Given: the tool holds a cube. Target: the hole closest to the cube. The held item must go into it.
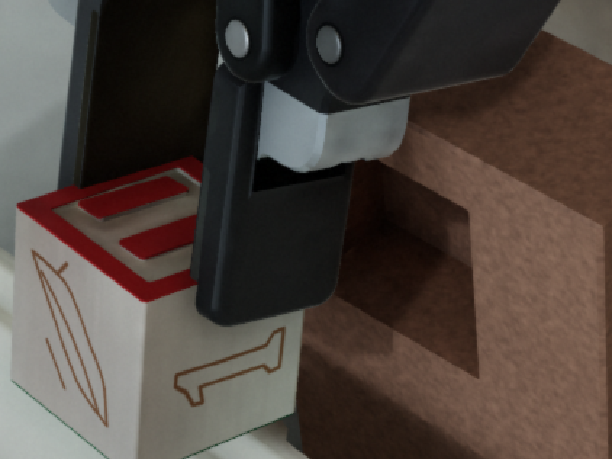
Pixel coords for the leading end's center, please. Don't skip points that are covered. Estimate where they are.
(239, 281)
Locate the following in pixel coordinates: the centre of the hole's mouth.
(386, 247)
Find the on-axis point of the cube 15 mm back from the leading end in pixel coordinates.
(157, 311)
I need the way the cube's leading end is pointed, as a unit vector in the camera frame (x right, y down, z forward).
[0.72, -0.32, 0.62]
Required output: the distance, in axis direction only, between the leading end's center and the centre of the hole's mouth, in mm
22.5
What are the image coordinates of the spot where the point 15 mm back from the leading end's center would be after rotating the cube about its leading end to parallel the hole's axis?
(167, 338)
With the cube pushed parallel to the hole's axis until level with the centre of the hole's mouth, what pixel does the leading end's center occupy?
(342, 198)
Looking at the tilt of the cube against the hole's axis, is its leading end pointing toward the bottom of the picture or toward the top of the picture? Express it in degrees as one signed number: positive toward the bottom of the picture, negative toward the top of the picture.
15
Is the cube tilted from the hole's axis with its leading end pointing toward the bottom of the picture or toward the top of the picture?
Down
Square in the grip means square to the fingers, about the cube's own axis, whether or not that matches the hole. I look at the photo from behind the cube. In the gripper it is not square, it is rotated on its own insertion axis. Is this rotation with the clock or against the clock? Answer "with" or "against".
with
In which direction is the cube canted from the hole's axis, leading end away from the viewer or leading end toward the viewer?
Away
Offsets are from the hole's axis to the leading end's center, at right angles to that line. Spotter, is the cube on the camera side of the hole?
No
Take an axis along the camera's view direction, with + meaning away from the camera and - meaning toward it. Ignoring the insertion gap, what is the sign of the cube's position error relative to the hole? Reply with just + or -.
+
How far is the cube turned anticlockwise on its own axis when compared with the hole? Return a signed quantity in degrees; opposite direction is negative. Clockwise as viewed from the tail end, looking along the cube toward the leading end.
2
